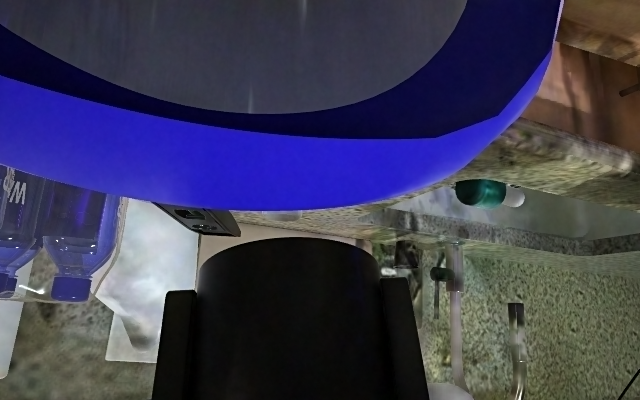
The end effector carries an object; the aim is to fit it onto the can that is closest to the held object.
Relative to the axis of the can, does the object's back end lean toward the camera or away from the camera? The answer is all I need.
Toward

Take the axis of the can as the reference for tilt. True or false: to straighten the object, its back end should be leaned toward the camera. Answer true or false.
false

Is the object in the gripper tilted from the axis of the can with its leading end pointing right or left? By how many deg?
Left, 5 deg

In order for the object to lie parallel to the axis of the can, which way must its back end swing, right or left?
Left

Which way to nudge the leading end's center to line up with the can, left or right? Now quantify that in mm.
Left, 3.7 mm

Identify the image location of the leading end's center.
(290, 276)

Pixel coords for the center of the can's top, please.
(281, 218)

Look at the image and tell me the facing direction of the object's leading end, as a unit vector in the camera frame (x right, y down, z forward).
[-0.06, -0.85, 0.52]

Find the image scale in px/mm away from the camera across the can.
0.7

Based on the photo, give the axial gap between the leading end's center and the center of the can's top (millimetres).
17.2 mm

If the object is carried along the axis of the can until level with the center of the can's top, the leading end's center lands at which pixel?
(294, 218)

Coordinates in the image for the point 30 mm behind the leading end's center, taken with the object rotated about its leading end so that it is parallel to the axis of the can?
(282, 387)

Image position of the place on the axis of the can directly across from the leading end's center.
(277, 275)
